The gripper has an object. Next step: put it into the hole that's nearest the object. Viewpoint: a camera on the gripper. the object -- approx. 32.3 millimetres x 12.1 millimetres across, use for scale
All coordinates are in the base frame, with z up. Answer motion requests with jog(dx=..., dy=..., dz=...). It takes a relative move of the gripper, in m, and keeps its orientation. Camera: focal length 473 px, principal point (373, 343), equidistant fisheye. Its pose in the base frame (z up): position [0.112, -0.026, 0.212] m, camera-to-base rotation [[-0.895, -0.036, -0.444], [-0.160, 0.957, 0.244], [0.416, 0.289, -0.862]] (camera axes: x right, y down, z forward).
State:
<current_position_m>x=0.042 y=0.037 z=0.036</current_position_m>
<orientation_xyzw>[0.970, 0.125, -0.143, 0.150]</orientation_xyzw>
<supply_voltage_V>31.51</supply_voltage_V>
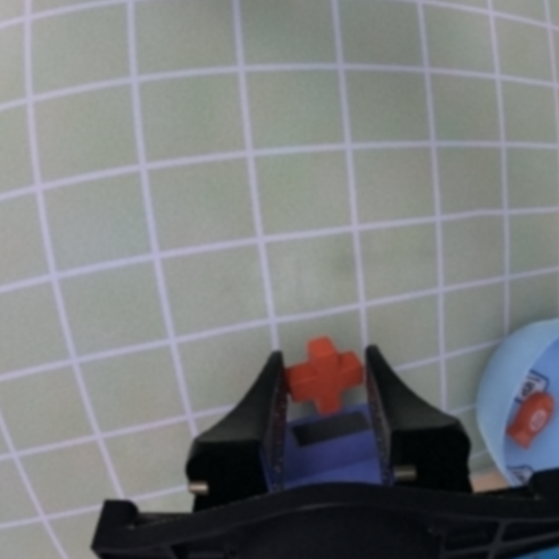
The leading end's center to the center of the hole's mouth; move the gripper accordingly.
jog(dx=-0.002, dy=0.009, dz=0.005)
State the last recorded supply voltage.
31.51 V
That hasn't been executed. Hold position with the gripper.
jog(dx=0.000, dy=0.000, dz=0.000)
